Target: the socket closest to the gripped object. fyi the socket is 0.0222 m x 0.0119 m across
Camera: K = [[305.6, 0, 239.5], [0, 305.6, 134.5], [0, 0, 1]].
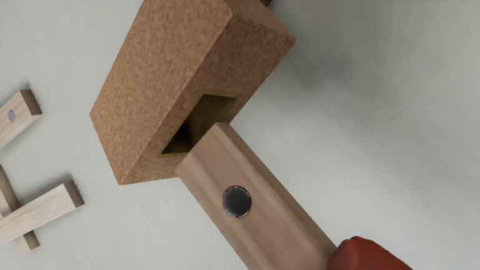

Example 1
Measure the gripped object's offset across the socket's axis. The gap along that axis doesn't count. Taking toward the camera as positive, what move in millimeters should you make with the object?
2.4 mm

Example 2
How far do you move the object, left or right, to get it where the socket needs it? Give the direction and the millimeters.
2.1 mm right

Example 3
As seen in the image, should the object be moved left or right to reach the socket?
Right

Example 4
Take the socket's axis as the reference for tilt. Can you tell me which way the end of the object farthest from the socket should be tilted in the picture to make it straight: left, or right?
Left

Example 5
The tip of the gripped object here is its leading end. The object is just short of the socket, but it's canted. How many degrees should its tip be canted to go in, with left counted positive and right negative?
-7.9°

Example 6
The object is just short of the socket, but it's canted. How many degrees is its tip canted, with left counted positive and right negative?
+7.9°

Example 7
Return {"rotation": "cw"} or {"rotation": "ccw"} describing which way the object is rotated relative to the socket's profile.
{"rotation": "cw"}

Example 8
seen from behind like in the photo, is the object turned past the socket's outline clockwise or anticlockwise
clockwise

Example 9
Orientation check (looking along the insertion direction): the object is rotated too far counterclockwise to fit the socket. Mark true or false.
False

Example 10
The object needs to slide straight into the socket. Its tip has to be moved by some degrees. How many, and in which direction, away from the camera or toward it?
6.9 degrees, away from the camera.

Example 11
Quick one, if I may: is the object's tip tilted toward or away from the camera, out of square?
Toward
